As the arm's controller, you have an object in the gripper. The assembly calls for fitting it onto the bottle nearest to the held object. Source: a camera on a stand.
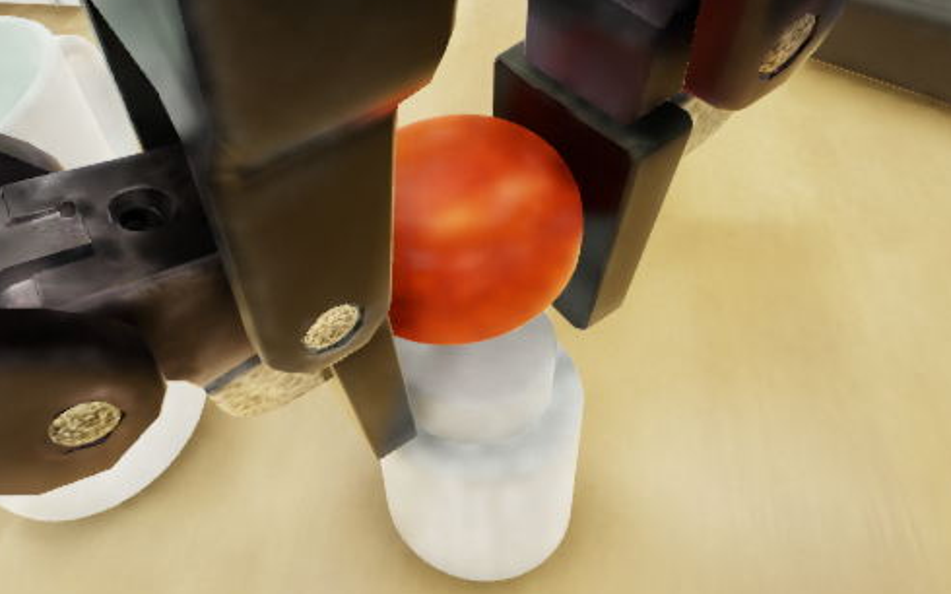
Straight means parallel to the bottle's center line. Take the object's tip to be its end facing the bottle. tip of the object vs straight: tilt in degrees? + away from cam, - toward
+10°

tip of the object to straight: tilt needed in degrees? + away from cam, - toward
-10°

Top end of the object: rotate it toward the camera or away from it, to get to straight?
Away

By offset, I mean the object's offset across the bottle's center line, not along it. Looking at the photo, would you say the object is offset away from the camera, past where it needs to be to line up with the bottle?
Yes

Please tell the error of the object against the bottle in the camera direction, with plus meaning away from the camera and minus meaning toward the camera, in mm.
+5 mm

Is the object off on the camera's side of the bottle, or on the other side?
the other side

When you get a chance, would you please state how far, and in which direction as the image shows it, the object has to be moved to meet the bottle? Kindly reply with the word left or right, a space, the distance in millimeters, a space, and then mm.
right 2 mm

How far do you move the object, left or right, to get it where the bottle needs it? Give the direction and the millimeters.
2 mm right

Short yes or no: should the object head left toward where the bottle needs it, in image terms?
No
